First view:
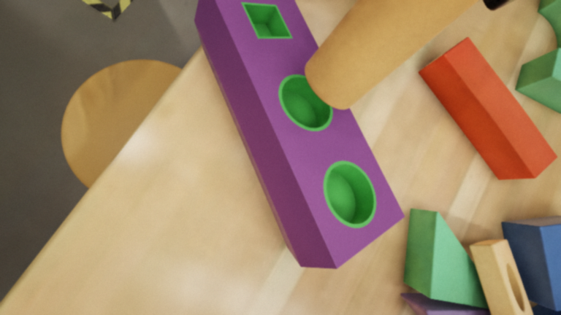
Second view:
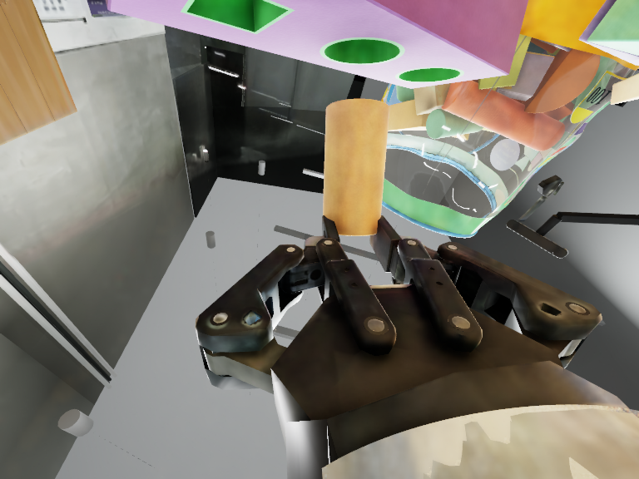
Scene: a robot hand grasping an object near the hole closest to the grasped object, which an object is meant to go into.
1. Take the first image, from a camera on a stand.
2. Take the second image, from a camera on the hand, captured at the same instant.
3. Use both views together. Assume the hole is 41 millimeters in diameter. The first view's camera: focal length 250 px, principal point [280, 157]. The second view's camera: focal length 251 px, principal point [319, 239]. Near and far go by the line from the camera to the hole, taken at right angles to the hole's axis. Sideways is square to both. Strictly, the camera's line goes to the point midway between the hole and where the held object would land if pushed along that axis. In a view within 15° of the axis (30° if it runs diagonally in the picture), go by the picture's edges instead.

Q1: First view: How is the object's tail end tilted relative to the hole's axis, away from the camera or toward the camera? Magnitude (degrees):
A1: 8.2° away

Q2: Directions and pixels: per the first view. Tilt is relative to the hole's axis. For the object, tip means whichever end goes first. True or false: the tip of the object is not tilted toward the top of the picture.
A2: True

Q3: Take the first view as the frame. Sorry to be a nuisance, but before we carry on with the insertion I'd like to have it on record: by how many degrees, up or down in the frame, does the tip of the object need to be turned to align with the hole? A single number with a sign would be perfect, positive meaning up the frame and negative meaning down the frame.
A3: +1.7°

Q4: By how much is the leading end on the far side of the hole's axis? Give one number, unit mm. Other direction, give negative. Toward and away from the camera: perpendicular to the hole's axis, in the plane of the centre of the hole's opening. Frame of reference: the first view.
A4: -3.9

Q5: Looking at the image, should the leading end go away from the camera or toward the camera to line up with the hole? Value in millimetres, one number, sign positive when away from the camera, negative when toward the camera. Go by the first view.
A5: 3.9
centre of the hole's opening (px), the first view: [307, 102]
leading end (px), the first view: [328, 84]
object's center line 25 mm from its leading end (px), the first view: [358, 55]
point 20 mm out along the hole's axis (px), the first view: [323, 86]
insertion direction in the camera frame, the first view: [-0.45, 0.34, 0.83]
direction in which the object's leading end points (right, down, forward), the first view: [-0.51, 0.44, 0.74]
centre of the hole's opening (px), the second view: [361, 53]
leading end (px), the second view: [357, 108]
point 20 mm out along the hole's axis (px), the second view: [358, 94]
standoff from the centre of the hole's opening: 26.4 mm
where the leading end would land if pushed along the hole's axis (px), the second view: [361, 55]
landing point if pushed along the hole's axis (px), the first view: [305, 106]

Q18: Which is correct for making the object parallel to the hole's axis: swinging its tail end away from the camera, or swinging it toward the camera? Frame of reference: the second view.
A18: away

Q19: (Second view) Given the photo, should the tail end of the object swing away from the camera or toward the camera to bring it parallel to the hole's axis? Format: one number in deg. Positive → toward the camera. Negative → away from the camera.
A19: -8.2
